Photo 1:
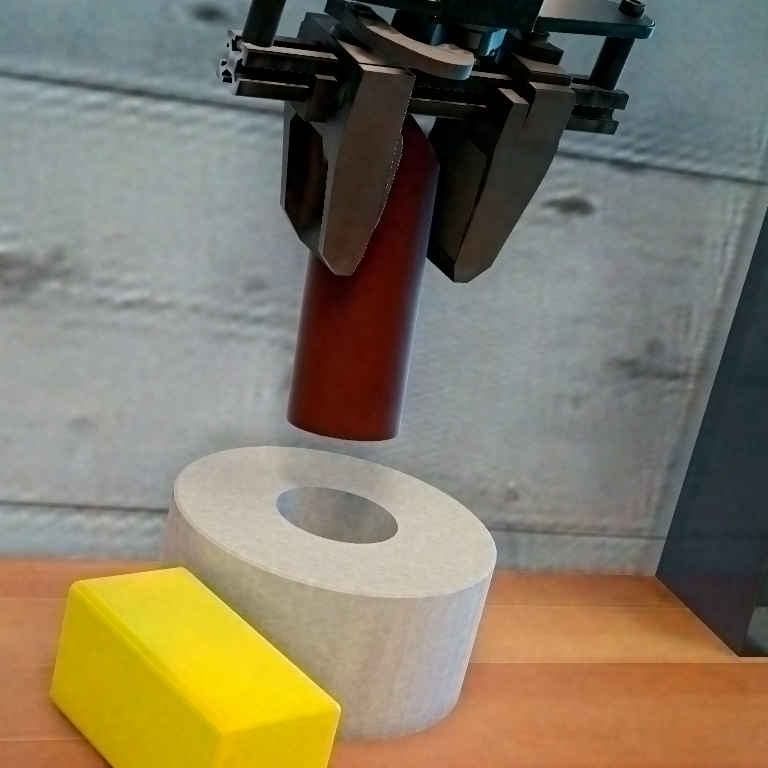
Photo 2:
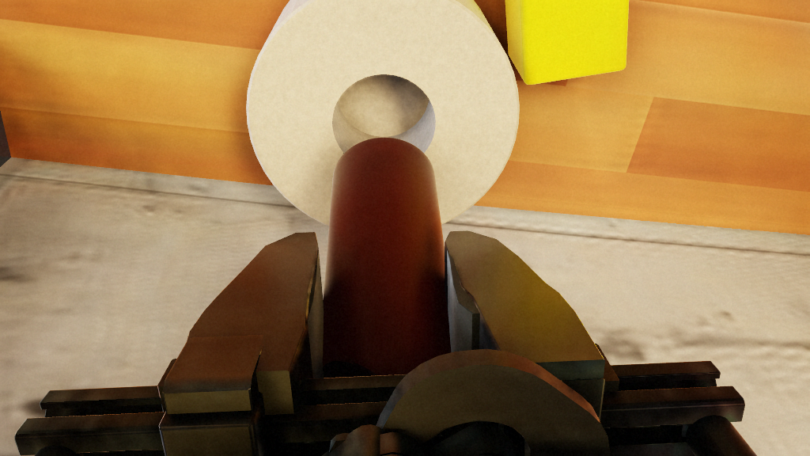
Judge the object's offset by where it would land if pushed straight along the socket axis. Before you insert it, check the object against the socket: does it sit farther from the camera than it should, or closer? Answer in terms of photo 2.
Farther
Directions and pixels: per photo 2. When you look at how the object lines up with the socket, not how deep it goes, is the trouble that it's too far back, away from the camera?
Yes
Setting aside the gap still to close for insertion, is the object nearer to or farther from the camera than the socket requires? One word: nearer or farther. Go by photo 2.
farther
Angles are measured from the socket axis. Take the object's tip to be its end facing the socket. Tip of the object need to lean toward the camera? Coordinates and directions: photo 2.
No
